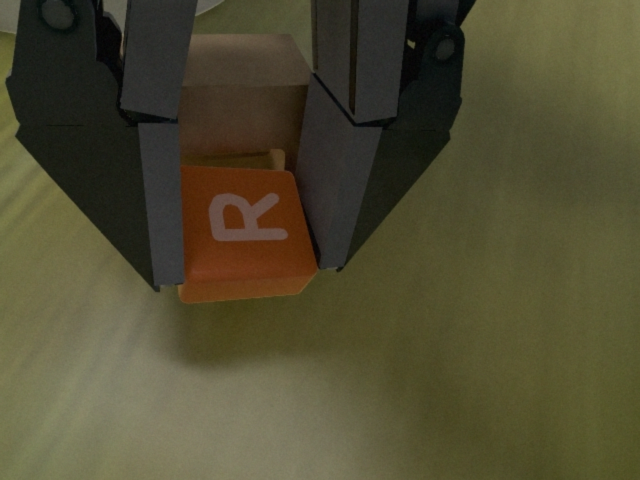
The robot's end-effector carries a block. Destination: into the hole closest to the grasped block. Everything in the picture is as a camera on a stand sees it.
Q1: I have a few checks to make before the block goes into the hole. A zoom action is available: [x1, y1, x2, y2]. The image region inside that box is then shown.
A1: [100, 100, 340, 340]
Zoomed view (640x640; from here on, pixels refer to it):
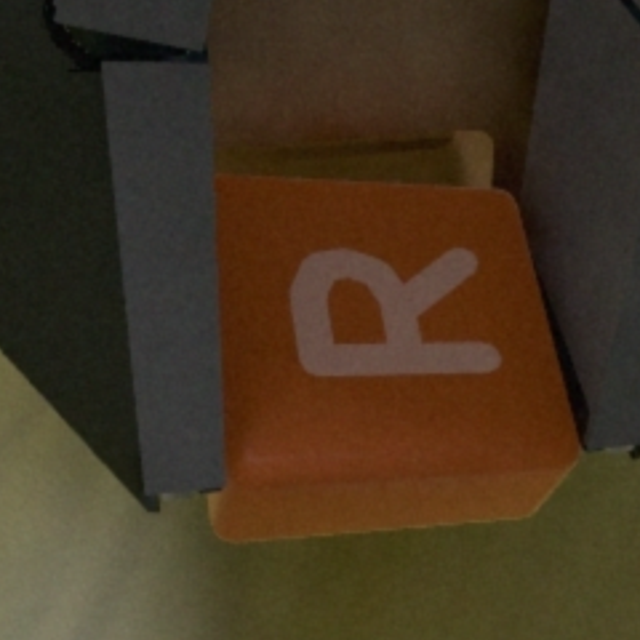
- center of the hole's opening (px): (341, 202)
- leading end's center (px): (350, 218)
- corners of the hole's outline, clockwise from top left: (168, 153), (494, 127), (487, 244), (191, 275)
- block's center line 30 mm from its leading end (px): (401, 493)
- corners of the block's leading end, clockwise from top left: (196, 163), (516, 181), (473, 262), (180, 256)
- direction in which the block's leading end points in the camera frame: [-0.24, -0.87, 0.44]
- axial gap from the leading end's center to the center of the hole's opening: 6.8 mm
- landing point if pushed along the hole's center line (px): (340, 177)

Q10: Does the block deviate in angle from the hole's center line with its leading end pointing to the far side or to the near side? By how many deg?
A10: near side, 15 deg

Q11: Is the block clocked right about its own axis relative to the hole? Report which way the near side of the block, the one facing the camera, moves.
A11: yes

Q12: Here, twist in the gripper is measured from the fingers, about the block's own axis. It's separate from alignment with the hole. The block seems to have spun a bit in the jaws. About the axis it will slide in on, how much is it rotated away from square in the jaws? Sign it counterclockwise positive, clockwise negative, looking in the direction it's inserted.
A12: -7°

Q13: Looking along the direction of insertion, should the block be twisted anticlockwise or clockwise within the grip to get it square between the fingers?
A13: anticlockwise

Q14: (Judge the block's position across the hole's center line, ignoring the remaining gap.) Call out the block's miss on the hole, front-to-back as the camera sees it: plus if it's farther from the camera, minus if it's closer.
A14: -3.3 mm

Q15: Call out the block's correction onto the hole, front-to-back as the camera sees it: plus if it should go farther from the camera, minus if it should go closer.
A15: +3.3 mm
